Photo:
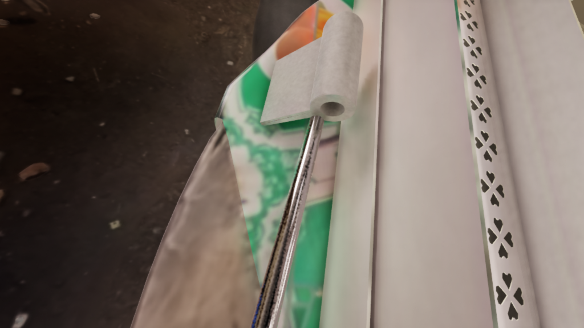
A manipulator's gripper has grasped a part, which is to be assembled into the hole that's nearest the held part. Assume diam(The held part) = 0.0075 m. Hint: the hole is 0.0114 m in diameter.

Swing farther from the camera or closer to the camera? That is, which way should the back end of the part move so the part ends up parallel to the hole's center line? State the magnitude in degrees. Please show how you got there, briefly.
If it were straight, the part would be seen about 59° from end-on
It's seen about 45° from end-on
Its back end leans 59 - 45 = 14° closer to the camera, so its leading end points farther from the camera
So: Farther, 14°

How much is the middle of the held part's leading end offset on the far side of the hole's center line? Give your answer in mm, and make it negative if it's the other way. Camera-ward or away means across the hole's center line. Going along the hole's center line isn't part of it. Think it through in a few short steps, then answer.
Leading end at x=316, y=121, hole at x=332, y=109
Gap along the axis ≈ 2.5 mm
Pushed straight in, it lands at x=317, y=116
Its miss has a component of 8.8 px farther from the camera
Scale that way ≈ 1.17 px/mm
Offset = 8.8 / 1.17 = 7.5 mm
So: 7.5

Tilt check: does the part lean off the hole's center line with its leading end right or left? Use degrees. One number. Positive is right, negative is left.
3

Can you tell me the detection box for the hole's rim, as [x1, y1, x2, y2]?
[320, 101, 344, 116]

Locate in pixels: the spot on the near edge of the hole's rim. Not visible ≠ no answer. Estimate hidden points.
x=333, y=101

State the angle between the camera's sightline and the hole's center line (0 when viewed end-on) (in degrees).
55°

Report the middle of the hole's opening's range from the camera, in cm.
9.1 cm

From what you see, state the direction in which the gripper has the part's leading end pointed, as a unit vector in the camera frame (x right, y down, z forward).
[0.25, -0.83, 0.50]

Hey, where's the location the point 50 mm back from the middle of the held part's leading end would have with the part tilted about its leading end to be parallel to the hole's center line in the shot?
x=300, y=222
